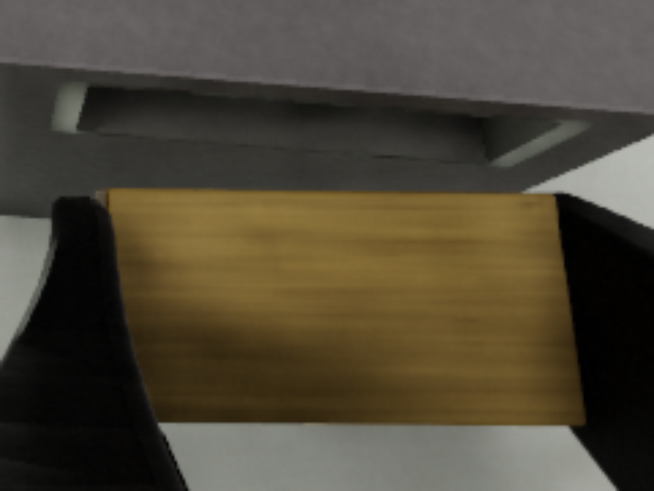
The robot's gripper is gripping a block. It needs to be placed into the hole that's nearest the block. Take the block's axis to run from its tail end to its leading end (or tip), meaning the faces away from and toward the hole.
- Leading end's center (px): (311, 191)
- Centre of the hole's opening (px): (301, 127)
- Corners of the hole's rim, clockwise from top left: (88, 85), (565, 123), (487, 163), (75, 130)
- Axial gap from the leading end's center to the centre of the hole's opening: 8.5 mm
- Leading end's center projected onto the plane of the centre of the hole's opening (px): (306, 131)
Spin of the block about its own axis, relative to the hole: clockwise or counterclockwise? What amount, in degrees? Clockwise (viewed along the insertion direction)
0°
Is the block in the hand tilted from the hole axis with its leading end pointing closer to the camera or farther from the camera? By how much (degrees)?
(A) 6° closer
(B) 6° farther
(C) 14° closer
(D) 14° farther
C
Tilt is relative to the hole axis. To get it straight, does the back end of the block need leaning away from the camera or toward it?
Toward the camera
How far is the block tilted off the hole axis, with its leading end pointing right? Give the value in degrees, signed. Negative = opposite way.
+1
